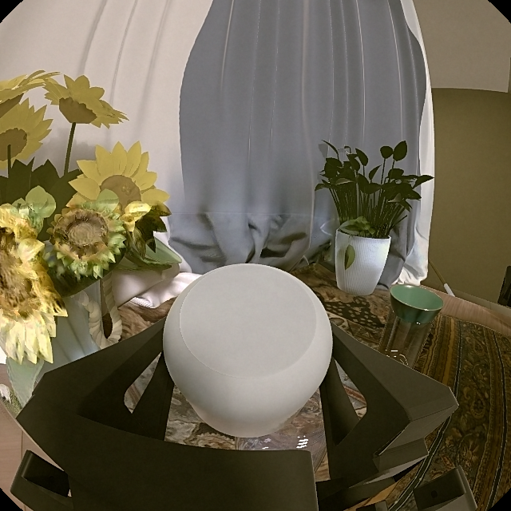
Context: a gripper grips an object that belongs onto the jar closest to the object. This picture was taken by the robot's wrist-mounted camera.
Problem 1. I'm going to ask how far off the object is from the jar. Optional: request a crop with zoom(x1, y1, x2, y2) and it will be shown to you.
zoom(110, 210, 390, 490)
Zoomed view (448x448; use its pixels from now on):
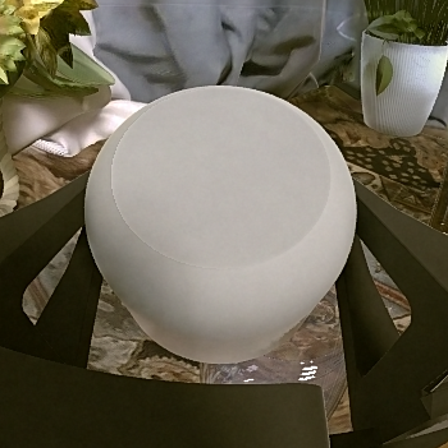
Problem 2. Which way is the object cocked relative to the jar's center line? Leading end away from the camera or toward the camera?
away
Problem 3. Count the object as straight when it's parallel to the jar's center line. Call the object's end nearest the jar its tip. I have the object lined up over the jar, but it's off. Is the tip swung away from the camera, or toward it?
Away from the camera.
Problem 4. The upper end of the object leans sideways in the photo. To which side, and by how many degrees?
Right, 3°
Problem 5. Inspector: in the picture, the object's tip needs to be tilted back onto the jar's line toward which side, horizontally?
Right
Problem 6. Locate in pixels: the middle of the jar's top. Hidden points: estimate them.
(290, 302)
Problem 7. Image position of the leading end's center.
(219, 268)
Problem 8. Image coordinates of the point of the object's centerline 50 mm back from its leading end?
(220, 202)
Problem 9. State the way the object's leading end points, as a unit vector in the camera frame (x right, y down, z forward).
[-0.03, 0.75, 0.66]
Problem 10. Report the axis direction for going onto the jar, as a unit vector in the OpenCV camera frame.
[-0.04, 0.96, 0.28]
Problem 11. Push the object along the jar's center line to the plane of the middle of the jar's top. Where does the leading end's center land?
(218, 299)
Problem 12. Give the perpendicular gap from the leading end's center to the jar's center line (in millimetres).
27.7 mm
